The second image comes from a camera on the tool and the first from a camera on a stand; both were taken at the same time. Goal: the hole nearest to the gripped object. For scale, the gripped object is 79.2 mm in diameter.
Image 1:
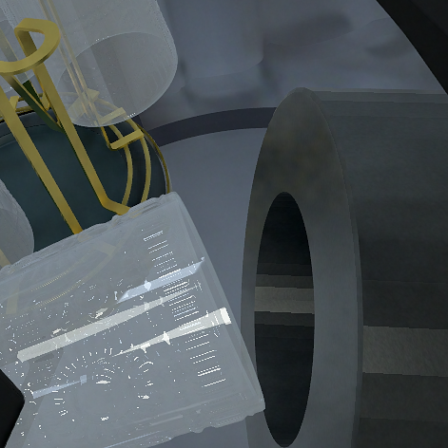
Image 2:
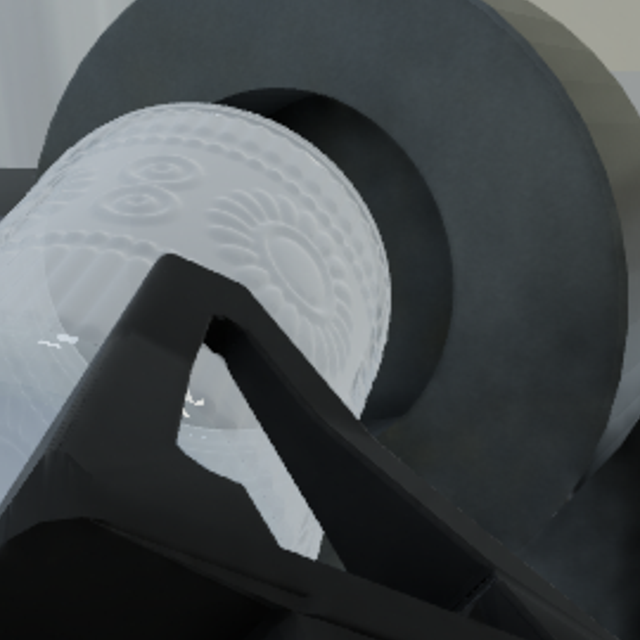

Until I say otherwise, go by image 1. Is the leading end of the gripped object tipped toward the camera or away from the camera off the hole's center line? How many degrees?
5° toward

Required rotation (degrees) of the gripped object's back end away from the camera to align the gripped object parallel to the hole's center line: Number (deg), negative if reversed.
-5

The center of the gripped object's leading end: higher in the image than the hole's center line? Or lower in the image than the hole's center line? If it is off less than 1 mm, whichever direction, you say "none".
Higher

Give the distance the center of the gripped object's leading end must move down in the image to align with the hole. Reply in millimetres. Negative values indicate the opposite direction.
5.5

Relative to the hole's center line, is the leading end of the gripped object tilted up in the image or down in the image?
Up

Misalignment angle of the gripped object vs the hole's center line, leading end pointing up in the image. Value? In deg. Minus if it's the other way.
24

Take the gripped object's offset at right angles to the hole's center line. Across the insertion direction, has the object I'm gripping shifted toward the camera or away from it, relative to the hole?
It has shifted away from the camera.
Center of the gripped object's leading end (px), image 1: (218, 296)
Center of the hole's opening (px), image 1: (278, 315)
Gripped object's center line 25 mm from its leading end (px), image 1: (150, 322)
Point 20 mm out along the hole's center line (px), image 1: (217, 312)
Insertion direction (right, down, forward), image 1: [1.00, 0.04, -0.06]
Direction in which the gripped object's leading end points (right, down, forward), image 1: [0.92, -0.37, -0.08]
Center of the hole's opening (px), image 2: (274, 271)
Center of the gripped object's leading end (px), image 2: (204, 277)
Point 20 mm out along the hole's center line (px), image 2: (228, 282)
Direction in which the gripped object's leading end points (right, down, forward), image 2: [0.29, -0.30, 0.91]
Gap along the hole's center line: 19.5 mm
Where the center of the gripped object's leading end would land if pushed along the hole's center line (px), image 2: (250, 266)
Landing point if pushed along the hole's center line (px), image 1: (276, 298)
